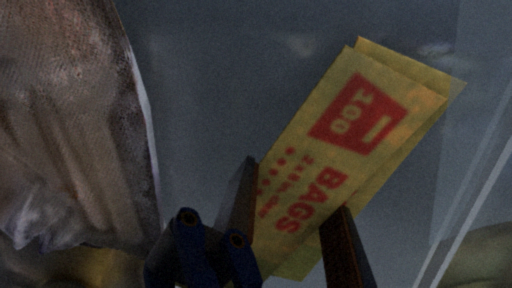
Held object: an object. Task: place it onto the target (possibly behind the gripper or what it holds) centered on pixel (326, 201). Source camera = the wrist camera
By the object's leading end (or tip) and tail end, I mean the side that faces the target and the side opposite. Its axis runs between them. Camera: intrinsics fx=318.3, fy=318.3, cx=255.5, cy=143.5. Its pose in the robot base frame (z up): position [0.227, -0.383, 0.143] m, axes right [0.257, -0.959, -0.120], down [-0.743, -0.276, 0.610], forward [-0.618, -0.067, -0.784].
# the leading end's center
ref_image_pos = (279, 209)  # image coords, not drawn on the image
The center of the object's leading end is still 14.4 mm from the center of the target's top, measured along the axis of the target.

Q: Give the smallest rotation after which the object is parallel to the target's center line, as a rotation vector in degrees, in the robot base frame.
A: [-2, -8, 0]
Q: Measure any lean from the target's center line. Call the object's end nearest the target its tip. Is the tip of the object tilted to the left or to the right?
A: The tip is tilted to the left.
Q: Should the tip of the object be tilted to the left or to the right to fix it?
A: The tip should be tilted to the right.
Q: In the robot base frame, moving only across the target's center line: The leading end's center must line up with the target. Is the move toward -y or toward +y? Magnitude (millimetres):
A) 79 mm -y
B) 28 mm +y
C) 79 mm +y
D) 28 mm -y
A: D
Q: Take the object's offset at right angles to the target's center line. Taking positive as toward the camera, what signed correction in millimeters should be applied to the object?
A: -8 mm
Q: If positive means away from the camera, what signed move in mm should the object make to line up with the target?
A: +8 mm
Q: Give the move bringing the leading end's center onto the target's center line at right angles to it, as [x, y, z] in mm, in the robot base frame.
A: [2.0, -28.4, 0.0]
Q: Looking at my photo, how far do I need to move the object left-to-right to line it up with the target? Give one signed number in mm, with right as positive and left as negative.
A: +27 mm
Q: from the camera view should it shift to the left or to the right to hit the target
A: to the right
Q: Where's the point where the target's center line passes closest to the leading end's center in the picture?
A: (327, 220)
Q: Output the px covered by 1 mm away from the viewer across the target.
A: 1.1
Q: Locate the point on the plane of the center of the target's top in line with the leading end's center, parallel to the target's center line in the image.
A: (280, 191)
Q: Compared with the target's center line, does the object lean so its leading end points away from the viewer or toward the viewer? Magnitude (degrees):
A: away, 6°
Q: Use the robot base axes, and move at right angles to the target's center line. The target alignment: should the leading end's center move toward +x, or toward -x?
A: +x
